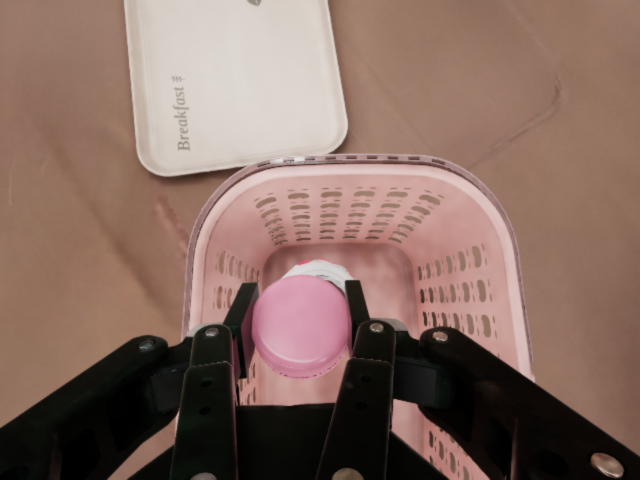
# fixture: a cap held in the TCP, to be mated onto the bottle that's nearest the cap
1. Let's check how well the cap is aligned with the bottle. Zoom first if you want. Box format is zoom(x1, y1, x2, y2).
zoom(220, 260, 400, 440)
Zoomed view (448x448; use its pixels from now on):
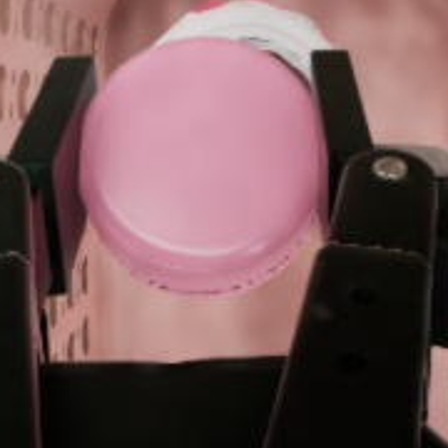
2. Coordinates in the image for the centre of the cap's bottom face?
(205, 177)
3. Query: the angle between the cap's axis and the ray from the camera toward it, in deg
19°
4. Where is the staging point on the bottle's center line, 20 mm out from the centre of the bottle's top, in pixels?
(245, 132)
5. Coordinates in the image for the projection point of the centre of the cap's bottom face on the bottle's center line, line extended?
(245, 131)
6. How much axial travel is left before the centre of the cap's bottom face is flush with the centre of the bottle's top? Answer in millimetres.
Hard to tell from nearly end-on: probably 2 to 21 mm. A side view would settle it.
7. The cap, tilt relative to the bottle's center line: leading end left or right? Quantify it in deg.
right, 2°
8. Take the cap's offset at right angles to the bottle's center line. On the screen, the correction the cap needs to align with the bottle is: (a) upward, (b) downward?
(a) upward
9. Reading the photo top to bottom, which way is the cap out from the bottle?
Toward the bottom
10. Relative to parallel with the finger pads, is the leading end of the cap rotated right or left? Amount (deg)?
0°
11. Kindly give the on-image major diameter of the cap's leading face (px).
236 px
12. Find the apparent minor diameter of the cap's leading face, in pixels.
226 px
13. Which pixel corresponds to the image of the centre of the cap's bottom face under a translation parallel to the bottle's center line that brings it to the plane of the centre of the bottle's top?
(209, 167)
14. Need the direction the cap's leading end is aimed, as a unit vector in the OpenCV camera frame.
[0.02, 0.54, 0.84]
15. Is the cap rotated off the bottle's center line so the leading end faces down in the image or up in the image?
down
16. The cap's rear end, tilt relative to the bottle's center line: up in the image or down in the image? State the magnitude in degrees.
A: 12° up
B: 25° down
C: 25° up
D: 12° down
C
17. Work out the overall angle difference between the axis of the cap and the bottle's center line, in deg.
25°
